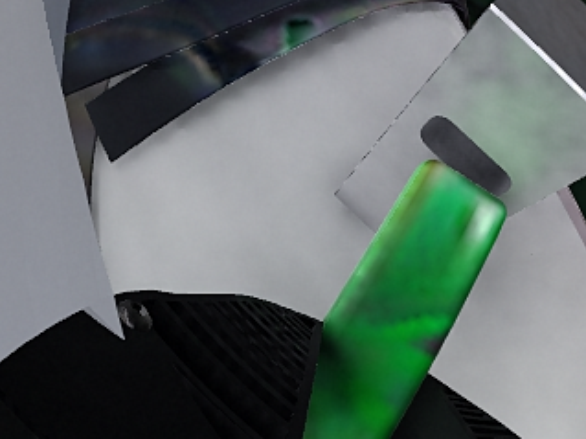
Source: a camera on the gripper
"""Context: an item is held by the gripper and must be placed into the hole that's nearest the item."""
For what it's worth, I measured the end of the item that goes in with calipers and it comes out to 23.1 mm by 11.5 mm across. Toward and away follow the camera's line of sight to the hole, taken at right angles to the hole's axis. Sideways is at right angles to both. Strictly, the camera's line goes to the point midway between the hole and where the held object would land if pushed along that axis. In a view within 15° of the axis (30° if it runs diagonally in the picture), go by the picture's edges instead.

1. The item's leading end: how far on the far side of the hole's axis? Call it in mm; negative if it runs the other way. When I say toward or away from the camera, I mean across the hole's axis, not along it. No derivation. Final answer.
4.0
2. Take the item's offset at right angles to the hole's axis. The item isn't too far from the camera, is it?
Yes, it is.
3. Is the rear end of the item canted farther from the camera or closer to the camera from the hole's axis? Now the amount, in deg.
13.8 deg farther
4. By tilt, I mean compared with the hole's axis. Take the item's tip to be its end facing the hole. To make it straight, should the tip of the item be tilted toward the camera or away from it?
The tip should be tilted 13.8° away from the camera.
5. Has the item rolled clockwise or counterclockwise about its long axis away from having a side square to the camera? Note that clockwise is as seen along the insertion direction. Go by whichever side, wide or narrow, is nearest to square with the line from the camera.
Clockwise
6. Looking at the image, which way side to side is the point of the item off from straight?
Left
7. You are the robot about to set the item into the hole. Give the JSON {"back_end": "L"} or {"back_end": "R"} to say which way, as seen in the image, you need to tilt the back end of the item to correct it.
{"back_end": "L"}
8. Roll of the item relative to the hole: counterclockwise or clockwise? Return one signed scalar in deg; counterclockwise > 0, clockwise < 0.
5.9
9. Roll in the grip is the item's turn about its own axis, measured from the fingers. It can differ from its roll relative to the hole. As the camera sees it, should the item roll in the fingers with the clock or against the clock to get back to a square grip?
with the clock
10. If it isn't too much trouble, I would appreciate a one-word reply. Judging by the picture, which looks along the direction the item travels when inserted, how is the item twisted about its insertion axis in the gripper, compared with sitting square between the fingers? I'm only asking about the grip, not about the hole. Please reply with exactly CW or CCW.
CCW
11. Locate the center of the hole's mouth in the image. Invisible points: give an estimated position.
[464, 159]
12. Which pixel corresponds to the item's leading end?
[466, 183]
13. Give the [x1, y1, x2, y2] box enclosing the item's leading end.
[425, 154, 508, 208]
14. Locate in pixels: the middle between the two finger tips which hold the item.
[340, 398]
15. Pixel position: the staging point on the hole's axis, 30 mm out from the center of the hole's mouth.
[388, 257]
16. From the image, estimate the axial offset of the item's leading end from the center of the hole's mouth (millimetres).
2.2
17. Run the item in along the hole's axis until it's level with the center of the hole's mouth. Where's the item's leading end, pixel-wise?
[470, 177]
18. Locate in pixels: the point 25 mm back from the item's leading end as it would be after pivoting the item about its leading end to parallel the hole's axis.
[406, 264]
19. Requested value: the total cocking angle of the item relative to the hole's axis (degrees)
15.1
